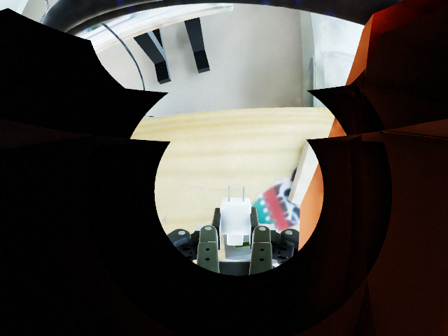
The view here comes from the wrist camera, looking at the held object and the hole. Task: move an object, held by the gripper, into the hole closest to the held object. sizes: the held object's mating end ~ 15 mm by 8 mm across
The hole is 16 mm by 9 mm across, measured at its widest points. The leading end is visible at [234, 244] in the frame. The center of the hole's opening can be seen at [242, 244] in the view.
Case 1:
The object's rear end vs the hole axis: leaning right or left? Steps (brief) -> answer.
Leading end at [234, 244]
50 mm back along its center line: [236, 193]
If it were straight, that would be at [228, 193]
The difference has a component of 7.7 px right
At about 1.14 px/mm, that's 7.7 / 1.14 = 6.8 mm
Its rear end leans asin(6.8 / 50) = 8° that way, so its leading end points left
So: Right
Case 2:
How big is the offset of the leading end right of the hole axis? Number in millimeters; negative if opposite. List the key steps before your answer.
Leading end at [234, 244], hole at [242, 244]
Gap along the axis ≈ 4.7 mm
Pushed straight in, it lands at [235, 248]
Its miss has a component of 7.3 px left
Scale that way ≈ 1.04 px/mm
Offset = 7.3 / 1.04 = 7.0 mm
So: -7.0
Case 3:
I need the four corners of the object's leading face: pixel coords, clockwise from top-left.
[227, 241], [242, 242], [242, 246], [226, 245]
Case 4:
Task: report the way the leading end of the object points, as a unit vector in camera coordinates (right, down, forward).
[-0.01, 0.99, 0.12]
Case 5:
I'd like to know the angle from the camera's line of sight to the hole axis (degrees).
62
